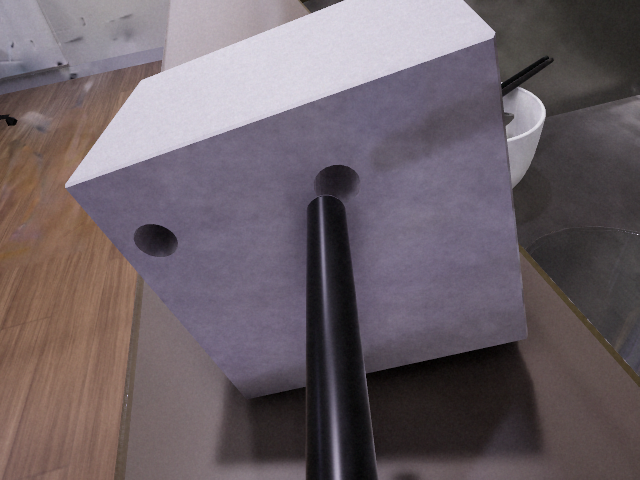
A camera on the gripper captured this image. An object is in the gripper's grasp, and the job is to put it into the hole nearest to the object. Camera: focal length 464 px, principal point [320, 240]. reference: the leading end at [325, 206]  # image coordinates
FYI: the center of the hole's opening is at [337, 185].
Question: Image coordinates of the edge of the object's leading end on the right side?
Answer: [345, 205]
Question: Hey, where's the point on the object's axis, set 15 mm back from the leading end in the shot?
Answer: [331, 306]
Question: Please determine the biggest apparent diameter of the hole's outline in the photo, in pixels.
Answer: 47 px
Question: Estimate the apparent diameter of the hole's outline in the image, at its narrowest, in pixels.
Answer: 39 px
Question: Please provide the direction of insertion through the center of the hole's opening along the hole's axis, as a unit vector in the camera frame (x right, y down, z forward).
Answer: [-0.02, -0.64, 0.76]
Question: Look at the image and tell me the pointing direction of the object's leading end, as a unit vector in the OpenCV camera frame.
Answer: [-0.03, -0.68, 0.74]
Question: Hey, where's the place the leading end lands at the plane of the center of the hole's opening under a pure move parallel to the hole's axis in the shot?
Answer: [324, 185]
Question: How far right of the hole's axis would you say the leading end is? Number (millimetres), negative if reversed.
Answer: -1.6
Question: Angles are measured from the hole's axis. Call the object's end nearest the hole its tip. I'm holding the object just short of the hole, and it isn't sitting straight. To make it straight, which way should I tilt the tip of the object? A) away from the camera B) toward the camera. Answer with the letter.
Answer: A
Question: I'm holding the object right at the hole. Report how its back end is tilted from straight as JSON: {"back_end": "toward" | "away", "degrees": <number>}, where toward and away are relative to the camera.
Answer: {"back_end": "away", "degrees": 2.6}
